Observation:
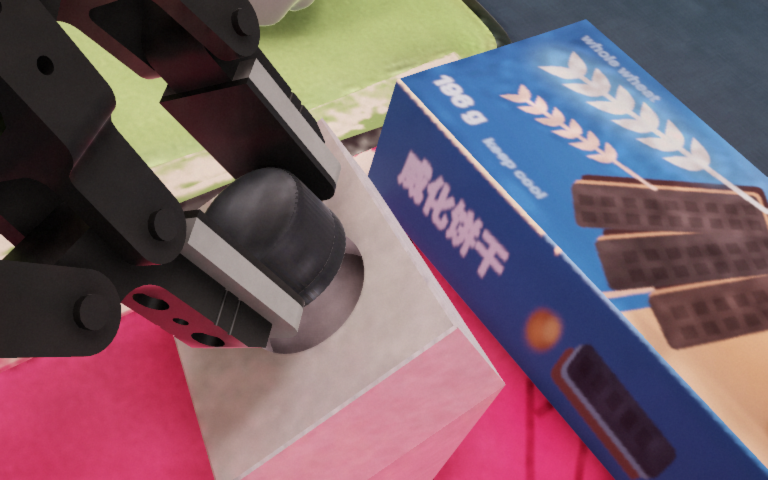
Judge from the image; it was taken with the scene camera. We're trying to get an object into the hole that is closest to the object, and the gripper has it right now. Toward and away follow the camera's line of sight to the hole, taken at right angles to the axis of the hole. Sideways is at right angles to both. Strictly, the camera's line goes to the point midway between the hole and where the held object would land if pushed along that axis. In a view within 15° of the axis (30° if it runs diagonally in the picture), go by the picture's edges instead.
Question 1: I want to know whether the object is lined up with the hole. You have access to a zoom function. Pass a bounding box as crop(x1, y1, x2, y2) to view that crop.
crop(180, 190, 440, 450)
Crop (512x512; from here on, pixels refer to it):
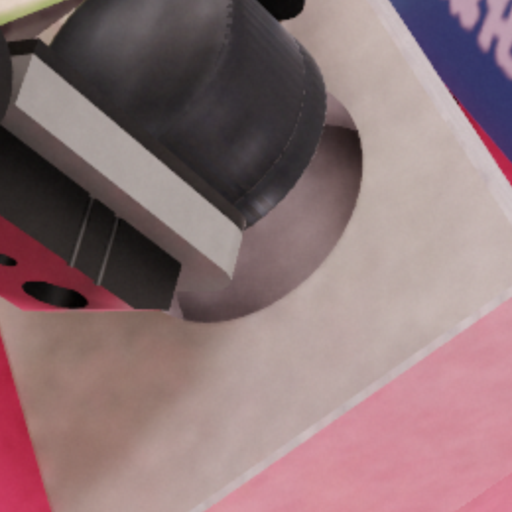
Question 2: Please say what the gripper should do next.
Swing the object's back end 3° towards the camera, pivoting on its leading end. Move the object 3 mm down in the image. Then slide it straight in.
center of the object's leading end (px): (223, 142)
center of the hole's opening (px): (240, 196)
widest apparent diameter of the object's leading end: 249 px
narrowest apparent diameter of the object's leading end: 166 px
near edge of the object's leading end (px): (288, 201)
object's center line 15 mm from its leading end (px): (143, 72)
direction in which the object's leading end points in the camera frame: [0.48, 0.51, 0.71]
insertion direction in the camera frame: [0.43, 0.52, 0.74]
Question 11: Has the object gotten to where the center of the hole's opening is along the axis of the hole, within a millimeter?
no
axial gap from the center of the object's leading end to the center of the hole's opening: 8 mm
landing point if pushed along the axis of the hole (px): (259, 176)
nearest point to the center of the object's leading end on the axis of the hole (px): (203, 162)
